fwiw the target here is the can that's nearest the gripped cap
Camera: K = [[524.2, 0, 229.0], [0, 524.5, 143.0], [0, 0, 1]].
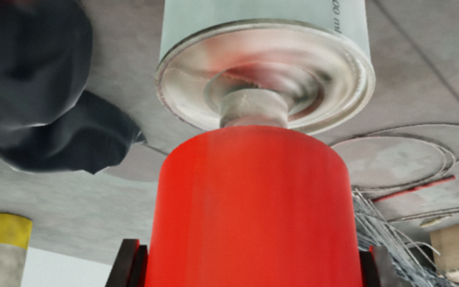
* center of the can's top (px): (253, 132)
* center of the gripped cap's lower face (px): (253, 187)
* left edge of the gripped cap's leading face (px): (159, 186)
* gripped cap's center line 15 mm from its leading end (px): (253, 231)
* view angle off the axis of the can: 63°
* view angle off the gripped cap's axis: 56°
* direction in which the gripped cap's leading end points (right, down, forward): [0.04, -0.78, 0.63]
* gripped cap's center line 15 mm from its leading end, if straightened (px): (253, 236)
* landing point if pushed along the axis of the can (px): (254, 126)
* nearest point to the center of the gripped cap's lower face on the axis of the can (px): (253, 191)
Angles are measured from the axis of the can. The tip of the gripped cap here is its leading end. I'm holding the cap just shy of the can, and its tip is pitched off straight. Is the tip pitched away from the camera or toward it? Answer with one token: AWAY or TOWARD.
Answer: AWAY
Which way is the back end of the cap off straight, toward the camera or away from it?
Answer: Toward the camera, by 13°.
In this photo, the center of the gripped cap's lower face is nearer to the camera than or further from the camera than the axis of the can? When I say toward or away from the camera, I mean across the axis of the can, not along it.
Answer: nearer
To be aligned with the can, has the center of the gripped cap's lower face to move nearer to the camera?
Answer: no
